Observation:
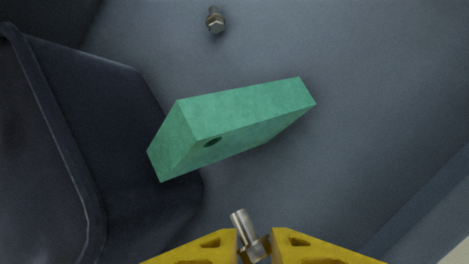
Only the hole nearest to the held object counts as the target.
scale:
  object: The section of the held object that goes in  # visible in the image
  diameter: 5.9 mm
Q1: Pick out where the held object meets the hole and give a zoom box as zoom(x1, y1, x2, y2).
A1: zoom(130, 94, 300, 264)
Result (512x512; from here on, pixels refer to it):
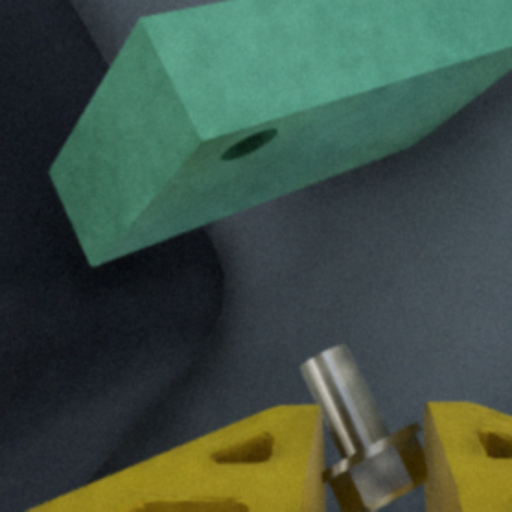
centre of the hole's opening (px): [249, 145]
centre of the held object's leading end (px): [323, 356]
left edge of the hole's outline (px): [220, 159]
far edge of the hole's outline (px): [252, 151]
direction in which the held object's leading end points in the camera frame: [-0.44, -0.82, 0.36]
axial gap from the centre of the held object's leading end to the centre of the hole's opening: 26.8 mm
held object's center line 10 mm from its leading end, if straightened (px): [364, 438]

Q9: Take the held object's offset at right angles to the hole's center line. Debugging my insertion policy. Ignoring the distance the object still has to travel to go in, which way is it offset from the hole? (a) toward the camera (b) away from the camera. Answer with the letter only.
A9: a

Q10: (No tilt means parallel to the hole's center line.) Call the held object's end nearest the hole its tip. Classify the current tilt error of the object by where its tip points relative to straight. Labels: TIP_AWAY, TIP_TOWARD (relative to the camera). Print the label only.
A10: TIP_AWAY

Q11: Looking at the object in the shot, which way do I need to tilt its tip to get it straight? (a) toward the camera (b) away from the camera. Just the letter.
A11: a
